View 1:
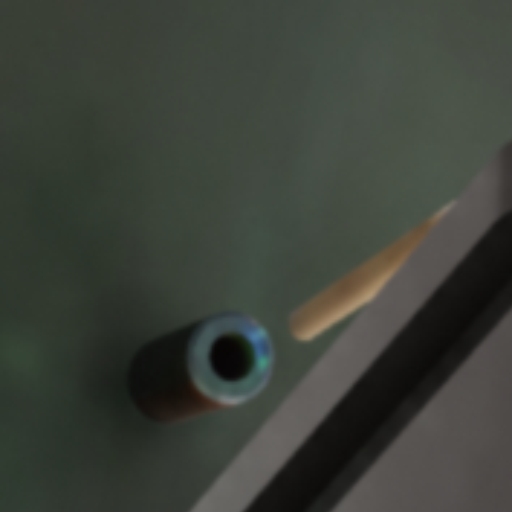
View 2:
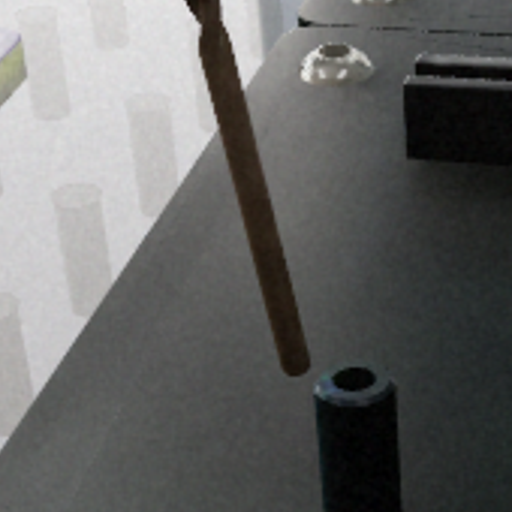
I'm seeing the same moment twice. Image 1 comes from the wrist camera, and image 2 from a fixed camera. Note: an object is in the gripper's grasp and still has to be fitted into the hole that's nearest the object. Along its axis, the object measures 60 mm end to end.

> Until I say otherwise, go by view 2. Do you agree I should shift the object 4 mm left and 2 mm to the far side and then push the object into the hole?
No. That move goes the wrong way. Swing the object's tail end 7 degrees right and 9 degrees to the far side, pivoting on its leading end. Shift the object 4 mm right and 2 mm to the far side. Then guide it straight in.
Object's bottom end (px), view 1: (301, 325)
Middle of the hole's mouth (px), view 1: (232, 357)
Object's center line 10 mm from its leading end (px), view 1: (365, 282)
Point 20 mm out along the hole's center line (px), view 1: (332, 320)
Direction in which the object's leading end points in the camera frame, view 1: [-0.53, 0.45, 0.71]
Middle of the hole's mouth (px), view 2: (354, 379)
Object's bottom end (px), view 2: (296, 367)
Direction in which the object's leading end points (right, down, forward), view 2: [0.14, 0.68, 0.72]
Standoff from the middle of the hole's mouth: 3 mm
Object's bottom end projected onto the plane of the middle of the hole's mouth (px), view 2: (299, 395)
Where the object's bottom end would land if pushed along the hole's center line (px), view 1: (289, 329)
